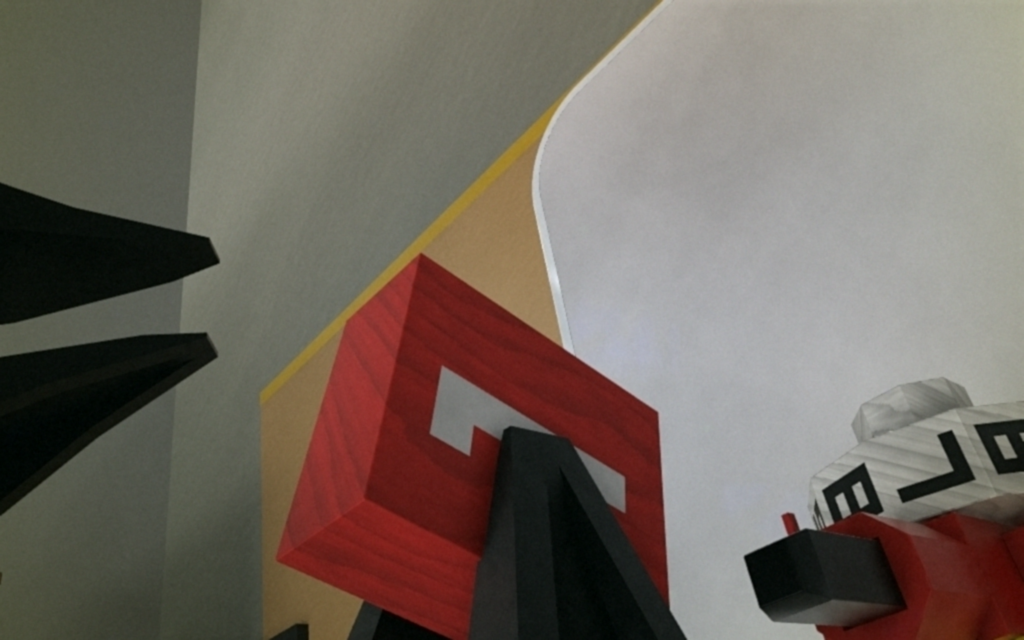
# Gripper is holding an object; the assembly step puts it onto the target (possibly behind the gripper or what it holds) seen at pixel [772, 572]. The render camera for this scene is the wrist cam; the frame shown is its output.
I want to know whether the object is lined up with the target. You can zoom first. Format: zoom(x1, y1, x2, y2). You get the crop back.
zoom(410, 180, 870, 640)
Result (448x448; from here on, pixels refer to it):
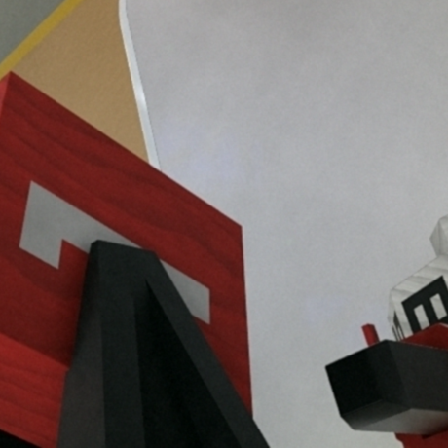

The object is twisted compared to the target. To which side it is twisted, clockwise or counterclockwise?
Counterclockwise

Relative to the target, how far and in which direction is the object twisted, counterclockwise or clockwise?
It's twisted 5° counterclockwise.

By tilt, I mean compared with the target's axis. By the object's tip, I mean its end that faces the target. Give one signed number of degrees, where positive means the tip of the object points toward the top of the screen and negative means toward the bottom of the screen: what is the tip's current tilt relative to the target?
-17

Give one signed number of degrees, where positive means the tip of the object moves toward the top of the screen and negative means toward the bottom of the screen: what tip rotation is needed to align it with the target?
17

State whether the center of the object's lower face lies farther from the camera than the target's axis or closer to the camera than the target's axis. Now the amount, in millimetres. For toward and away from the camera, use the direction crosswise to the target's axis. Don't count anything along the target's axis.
7.9 mm farther

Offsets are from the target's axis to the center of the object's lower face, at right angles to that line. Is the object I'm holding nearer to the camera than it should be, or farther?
It's farther than it should be.

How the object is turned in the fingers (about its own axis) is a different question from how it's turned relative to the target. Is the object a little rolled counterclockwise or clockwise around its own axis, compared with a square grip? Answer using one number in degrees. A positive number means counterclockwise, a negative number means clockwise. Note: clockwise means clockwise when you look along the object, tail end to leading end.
5

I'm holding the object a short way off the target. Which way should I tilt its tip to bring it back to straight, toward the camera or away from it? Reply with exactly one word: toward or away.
away

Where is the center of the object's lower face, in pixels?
(203, 353)

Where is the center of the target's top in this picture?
(352, 382)

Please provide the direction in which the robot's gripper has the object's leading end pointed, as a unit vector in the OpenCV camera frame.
[0.75, 0.50, 0.42]

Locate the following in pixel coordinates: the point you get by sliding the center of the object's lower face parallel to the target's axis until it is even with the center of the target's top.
(314, 367)

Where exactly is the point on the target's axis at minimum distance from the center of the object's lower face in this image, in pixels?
(241, 369)
